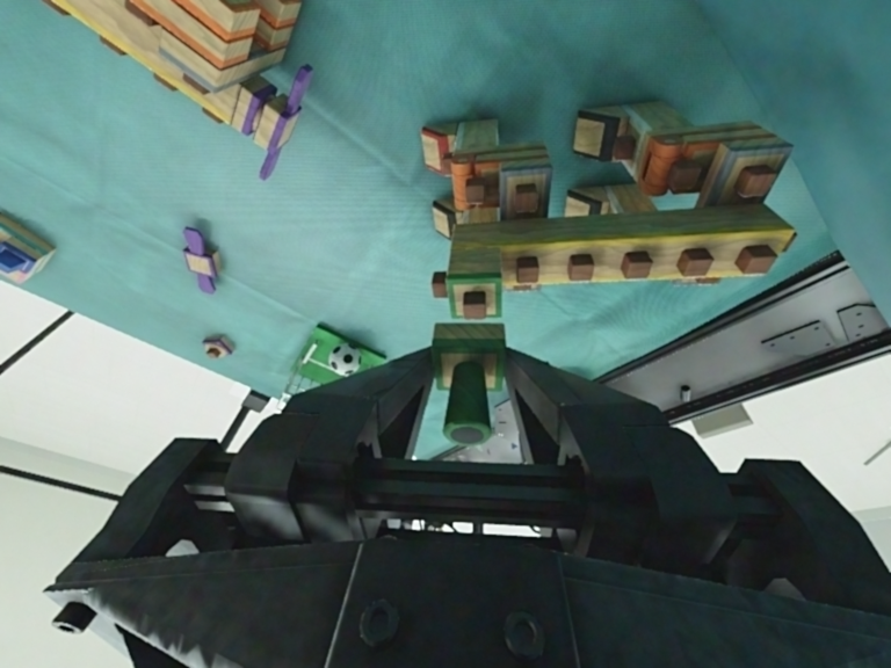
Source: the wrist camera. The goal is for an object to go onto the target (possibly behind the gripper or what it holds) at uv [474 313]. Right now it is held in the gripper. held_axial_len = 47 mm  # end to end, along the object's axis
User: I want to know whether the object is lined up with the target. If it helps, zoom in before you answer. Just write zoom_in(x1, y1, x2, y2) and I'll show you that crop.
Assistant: zoom_in(350, 210, 560, 420)
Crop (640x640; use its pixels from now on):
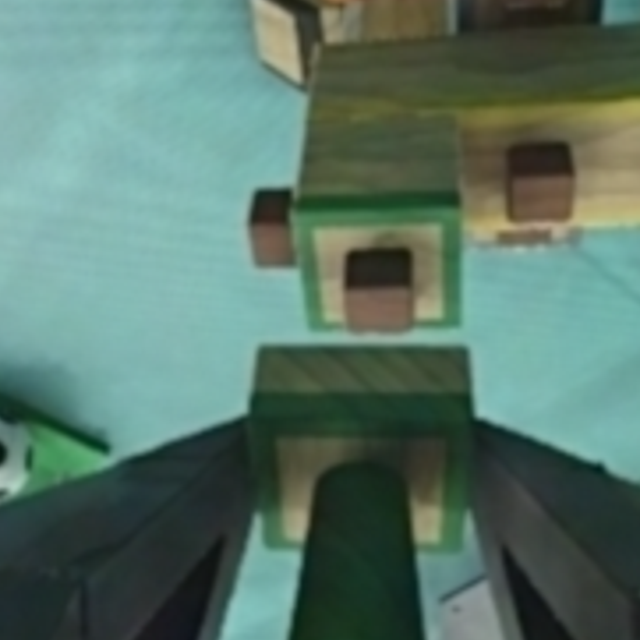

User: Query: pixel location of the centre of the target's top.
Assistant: [378, 314]

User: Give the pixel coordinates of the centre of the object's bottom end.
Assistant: [363, 413]

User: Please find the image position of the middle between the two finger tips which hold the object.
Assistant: [363, 432]

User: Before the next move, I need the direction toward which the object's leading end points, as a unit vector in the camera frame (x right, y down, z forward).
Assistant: [0.07, -0.71, 0.71]

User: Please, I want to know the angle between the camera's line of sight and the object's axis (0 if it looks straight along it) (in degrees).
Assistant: 47 degrees

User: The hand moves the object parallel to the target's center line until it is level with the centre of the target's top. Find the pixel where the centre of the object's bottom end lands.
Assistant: [370, 270]

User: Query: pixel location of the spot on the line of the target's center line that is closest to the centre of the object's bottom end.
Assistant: [371, 457]

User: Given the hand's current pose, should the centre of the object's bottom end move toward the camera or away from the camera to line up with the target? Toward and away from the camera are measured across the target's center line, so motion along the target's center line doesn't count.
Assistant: Away

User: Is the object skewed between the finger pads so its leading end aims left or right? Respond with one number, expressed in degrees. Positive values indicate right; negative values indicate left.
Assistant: 0

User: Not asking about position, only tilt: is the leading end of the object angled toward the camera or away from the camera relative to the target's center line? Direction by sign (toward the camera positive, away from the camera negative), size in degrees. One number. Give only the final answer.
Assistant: -1

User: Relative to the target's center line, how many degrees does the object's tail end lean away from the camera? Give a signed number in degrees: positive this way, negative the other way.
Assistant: -1

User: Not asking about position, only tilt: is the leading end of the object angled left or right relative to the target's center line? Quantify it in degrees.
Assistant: Left, 1 degree

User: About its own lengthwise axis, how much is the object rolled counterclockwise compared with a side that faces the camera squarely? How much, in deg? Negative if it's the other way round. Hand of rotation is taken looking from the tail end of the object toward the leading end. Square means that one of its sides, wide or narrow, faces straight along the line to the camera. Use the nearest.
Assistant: 2
